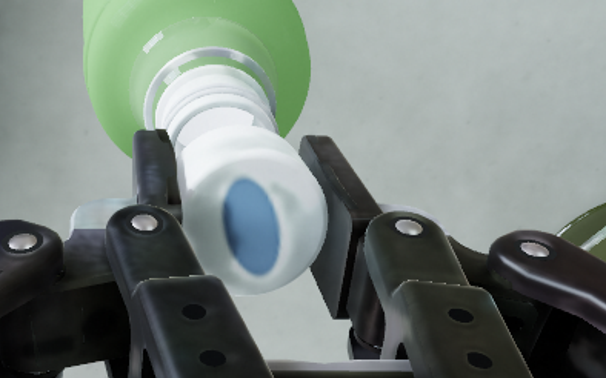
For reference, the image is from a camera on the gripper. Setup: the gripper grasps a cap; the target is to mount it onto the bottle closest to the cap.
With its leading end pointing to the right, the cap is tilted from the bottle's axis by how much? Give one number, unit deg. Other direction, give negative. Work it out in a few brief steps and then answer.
Leading end at [236, 195]
10 mm back along its center line: [245, 213]
If it were straight, that would be at [244, 219]
The difference has a component of 2.8 px to the right
At about 5.19 px/mm, that's 2.8 / 5.19 = 0.5 mm
Its tail end leans asin(0.5 / 10) = 3° that way, so its leading end points to the left
=> -3

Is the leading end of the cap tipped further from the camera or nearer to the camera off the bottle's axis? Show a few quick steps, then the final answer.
If it were straight, the cap would be seen about 29° from end-on
It's seen about 23° from end-on
Its tail end leans 29 - 23 = 6° nearer to the camera, so its leading end points further from the camera
=> further
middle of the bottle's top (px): [222, 152]
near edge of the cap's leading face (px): [214, 128]
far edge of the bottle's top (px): [237, 199]
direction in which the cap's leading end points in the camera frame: [-0.10, -0.32, 0.94]
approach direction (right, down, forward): [-0.08, -0.43, 0.90]
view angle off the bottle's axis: 26 deg
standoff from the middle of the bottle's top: 20.9 mm
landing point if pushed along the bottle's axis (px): [222, 151]
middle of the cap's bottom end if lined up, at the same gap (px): [236, 195]
